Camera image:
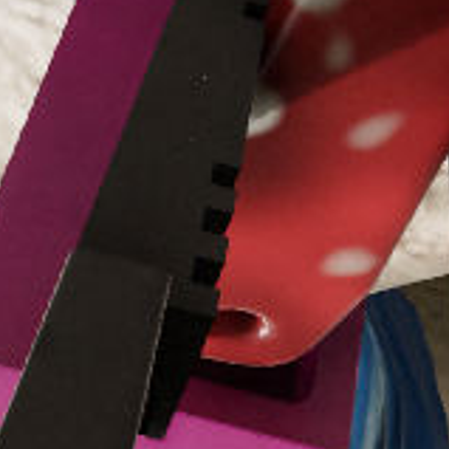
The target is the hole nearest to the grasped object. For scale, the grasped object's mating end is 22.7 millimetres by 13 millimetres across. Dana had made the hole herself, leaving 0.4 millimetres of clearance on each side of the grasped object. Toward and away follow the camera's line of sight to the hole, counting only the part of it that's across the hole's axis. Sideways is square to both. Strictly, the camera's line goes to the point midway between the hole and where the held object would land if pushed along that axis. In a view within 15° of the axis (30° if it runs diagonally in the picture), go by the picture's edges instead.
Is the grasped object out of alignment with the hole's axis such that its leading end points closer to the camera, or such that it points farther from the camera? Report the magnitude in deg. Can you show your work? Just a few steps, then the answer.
If it were straight, the grasped object would be seen about 23° from end-on
It's seen about 26° from end-on
Its rear end leans 26 - 23 = 3° farther from the camera, so its leading end points closer to the camera
So: Closer, 3°
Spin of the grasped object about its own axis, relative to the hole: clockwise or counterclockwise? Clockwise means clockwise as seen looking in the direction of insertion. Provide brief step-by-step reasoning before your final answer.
Across its leading end, its midline runs from (172, 306) to (269, 328)
Matched to the hole, that would run from (173, 304) to (268, 330)
So it's rolled about 3° counterclockwise
So: Counterclockwise
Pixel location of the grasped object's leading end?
(221, 317)
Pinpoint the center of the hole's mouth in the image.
(234, 333)
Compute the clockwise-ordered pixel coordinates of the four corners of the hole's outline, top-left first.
(163, 263), (324, 307), (310, 408), (137, 362)
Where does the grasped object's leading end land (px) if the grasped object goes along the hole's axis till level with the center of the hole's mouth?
(217, 324)
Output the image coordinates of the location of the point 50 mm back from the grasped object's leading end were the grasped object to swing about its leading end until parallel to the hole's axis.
(320, 126)
